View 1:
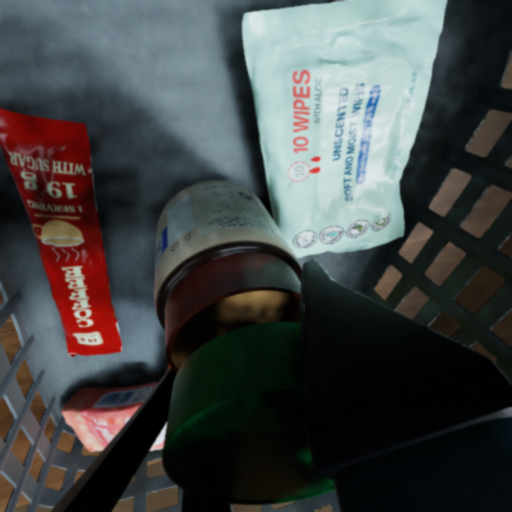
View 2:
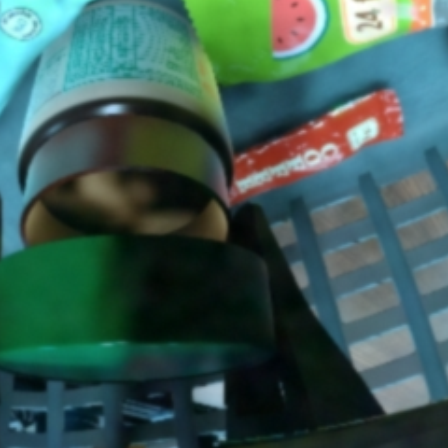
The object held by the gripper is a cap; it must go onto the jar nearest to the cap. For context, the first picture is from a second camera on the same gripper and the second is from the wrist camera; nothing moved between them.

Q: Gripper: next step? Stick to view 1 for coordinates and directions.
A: Swing the cap's back end 9.0 degrees right and 9.7 degrees to the far side, pivoting on its leading end. Move the cap 0.0038 m left and 0.0051 m to the near side. Then slide it straight on.

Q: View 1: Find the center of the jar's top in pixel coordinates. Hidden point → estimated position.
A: x=246, y=342

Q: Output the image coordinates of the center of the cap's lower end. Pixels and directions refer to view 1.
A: x=271, y=392

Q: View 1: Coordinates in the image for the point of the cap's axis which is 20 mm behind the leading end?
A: x=280, y=456

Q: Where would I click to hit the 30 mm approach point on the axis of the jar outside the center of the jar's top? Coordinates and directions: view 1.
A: x=269, y=425

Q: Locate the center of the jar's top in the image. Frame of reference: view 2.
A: x=126, y=239

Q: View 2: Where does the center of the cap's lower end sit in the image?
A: x=127, y=286

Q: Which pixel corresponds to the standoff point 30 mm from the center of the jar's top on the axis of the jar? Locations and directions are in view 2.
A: x=128, y=338

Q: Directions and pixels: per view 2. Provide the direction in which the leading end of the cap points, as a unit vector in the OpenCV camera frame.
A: [-0.05, -0.83, 0.56]

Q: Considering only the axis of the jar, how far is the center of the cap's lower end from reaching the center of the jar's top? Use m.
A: 0.0188 m

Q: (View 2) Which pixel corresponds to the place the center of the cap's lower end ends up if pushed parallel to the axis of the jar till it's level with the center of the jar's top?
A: x=126, y=225

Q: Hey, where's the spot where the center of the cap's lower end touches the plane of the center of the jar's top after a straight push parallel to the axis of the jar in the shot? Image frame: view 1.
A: x=257, y=346

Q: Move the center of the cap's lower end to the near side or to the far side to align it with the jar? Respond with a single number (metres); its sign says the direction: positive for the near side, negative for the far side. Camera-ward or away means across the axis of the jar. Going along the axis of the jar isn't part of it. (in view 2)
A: -0.0063

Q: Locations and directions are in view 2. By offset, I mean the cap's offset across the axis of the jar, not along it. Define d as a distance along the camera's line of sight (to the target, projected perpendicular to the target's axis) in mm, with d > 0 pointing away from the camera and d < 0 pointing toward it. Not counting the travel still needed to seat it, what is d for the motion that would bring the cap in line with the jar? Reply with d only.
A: 6.3
